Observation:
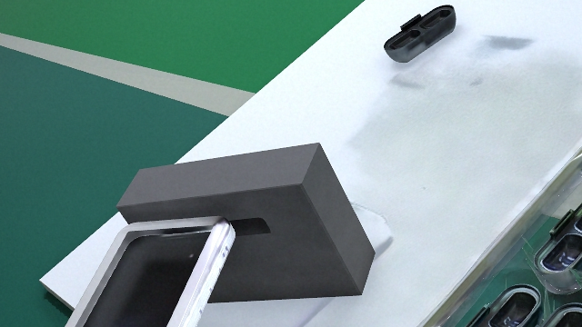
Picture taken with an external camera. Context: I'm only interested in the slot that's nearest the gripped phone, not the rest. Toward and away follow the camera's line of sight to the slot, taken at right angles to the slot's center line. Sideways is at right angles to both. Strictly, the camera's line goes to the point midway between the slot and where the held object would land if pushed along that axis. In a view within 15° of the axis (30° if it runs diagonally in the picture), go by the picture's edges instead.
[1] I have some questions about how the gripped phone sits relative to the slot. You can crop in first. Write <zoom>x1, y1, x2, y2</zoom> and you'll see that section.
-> <zoom>80, 17, 390, 327</zoom>
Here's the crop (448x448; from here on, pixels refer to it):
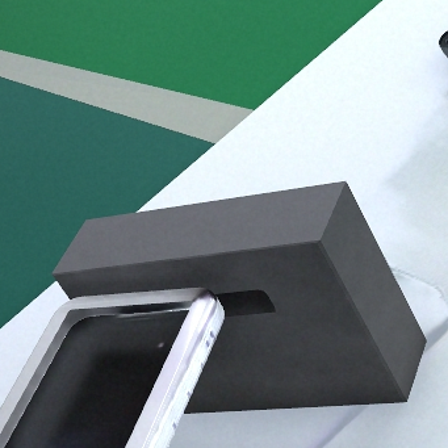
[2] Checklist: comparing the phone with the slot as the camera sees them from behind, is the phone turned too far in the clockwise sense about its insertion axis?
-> Yes
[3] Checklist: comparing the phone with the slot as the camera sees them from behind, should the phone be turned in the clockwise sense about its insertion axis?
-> No
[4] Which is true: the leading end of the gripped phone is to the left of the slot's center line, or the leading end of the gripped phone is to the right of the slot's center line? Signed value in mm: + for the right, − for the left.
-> -17
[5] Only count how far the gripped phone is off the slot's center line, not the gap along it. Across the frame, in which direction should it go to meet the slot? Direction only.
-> right
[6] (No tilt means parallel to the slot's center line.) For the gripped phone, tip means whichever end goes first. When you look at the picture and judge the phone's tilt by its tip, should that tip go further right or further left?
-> The tip should go further right.
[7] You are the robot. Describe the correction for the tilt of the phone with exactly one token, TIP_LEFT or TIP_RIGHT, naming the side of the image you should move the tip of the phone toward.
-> TIP_RIGHT
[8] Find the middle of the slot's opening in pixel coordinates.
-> (188, 308)
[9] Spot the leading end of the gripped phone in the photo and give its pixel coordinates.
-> (145, 300)
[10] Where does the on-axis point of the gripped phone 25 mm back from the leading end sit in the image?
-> (122, 345)
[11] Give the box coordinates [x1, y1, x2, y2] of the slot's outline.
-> [104, 288, 277, 327]
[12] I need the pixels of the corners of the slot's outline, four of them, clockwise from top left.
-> (104, 305), (264, 288), (277, 312), (119, 327)
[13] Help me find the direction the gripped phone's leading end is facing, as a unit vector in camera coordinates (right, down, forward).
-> [0.28, -0.67, 0.69]
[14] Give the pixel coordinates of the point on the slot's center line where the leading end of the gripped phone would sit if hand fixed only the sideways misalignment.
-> (186, 313)
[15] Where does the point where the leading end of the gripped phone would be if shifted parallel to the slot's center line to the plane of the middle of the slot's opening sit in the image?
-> (147, 295)
